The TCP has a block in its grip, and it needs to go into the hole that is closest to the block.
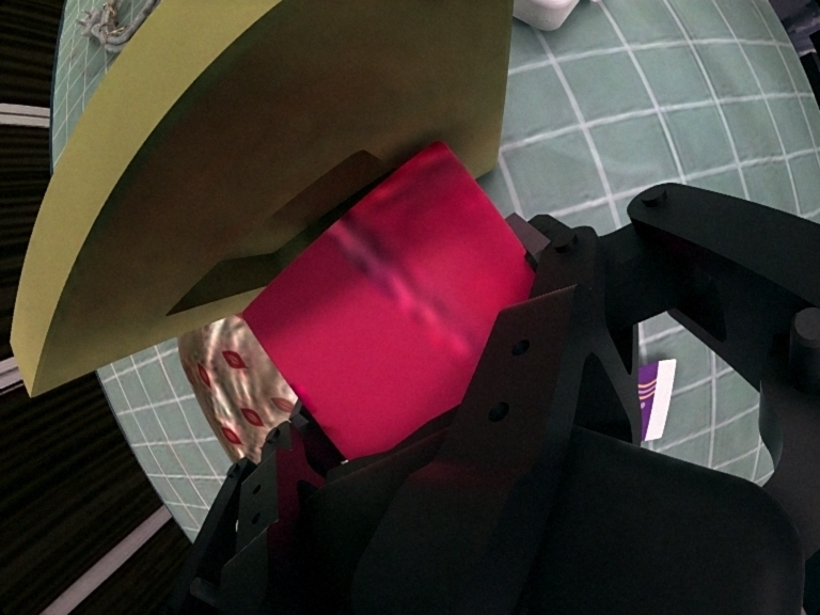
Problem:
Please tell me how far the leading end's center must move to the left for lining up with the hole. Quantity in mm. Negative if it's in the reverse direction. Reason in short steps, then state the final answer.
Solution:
Leading end at (370, 233), hole at (308, 239)
Gap along the axis ≈ 6.9 mm
Pushed straight in, it lands at (360, 215)
Its miss has a component of 56.9 px to the right
Scale that way ≈ 3.09 px/mm
Offset = 56.9 / 3.09 = 18.4 mm
Answer: +18.4
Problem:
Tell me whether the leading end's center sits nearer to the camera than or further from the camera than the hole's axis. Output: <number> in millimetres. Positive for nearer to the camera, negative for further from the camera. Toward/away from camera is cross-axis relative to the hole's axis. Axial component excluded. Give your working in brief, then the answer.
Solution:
Leading end at (370, 233), hole at (308, 239)
Gap along the axis ≈ 6.9 mm
Pushed straight in, it lands at (360, 215)
Its miss has a component of 4.6 px further from the camera
Scale that way ≈ 0.68 px/mm
Offset = 4.6 / 0.68 = 6.8 mm
Answer: -6.8
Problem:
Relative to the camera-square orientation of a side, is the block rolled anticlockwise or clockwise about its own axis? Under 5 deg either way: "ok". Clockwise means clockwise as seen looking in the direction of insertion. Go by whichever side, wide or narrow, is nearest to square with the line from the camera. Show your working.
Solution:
Across its leading end, its midline runs from (299, 293) to (456, 166)
Square to the camera, that would run from (287, 296) to (456, 173)
So it's rolled about 16° anticlockwise
Answer: Anticlockwise
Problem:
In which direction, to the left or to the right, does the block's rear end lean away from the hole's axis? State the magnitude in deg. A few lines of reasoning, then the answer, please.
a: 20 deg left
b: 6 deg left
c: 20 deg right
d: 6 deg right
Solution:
Leading end at (370, 233)
50 mm back along its center line: (458, 355)
If it were straight, that would be at (444, 361)
The difference has a component of 14.5 px to the right
At about 2.95 px/mm, that's 14.5 / 2.95 = 4.9 mm
Its rear end leans asin(4.9 / 50) = 6° that way, so its leading end points to the left
Answer: d
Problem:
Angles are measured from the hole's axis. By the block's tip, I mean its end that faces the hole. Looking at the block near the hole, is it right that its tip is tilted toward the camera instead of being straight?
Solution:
No
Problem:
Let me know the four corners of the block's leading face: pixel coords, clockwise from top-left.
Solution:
(237, 313), (438, 135), (465, 182), (339, 281)
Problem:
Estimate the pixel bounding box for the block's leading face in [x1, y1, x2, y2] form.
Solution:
[237, 135, 465, 313]
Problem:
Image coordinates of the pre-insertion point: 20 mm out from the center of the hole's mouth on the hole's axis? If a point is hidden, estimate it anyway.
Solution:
(339, 294)
